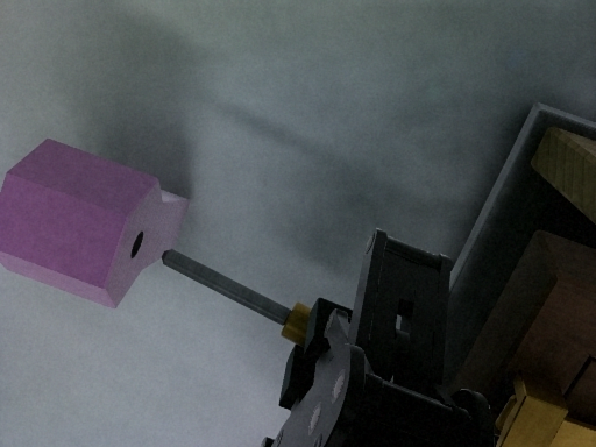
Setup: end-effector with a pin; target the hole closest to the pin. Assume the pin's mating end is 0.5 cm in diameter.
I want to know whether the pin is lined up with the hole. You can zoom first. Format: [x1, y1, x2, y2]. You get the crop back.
[70, 140, 280, 350]
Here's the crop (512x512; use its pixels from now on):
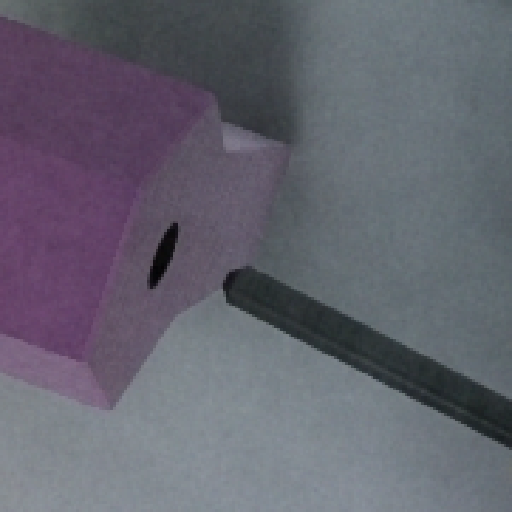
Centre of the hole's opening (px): [163, 255]
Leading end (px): [227, 278]
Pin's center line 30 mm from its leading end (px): [459, 397]
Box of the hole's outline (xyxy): [150, 227, 176, 284]
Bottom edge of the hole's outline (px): [152, 284]
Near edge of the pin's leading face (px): [222, 276]
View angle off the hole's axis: 76 degrees
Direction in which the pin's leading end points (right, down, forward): [-0.89, -0.45, 0.06]
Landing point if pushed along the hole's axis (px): [160, 253]
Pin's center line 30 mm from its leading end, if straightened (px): [472, 368]

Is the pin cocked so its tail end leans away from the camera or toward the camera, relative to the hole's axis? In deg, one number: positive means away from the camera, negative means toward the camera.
-2

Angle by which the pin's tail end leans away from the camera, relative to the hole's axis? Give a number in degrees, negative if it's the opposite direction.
-2

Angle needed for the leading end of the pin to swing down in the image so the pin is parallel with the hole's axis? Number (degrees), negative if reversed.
+7

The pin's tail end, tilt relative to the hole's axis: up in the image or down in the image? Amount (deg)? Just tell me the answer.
Down, 7 degrees
